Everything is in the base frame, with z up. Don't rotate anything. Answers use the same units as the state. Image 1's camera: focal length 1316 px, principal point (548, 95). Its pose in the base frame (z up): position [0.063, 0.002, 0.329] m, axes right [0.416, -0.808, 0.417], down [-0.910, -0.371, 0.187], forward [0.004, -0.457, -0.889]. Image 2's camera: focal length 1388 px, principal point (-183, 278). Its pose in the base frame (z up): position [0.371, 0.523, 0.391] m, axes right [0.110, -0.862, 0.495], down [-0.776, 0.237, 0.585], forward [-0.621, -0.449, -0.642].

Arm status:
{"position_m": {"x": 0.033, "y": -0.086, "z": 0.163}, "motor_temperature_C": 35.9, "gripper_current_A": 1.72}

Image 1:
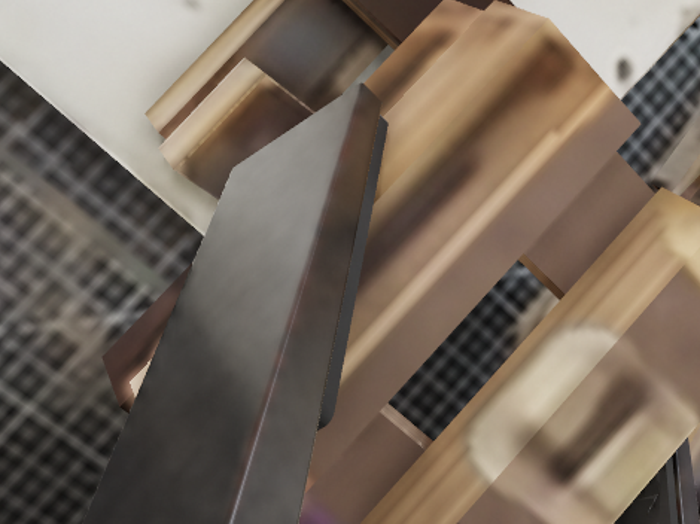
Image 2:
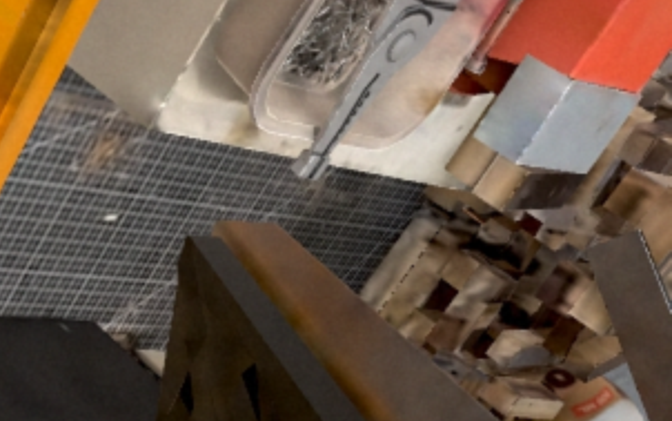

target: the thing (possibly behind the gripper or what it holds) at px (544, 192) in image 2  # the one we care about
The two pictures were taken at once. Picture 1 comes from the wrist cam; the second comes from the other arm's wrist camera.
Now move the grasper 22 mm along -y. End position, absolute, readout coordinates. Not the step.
{"x": 0.033, "y": -0.108, "z": 0.163}
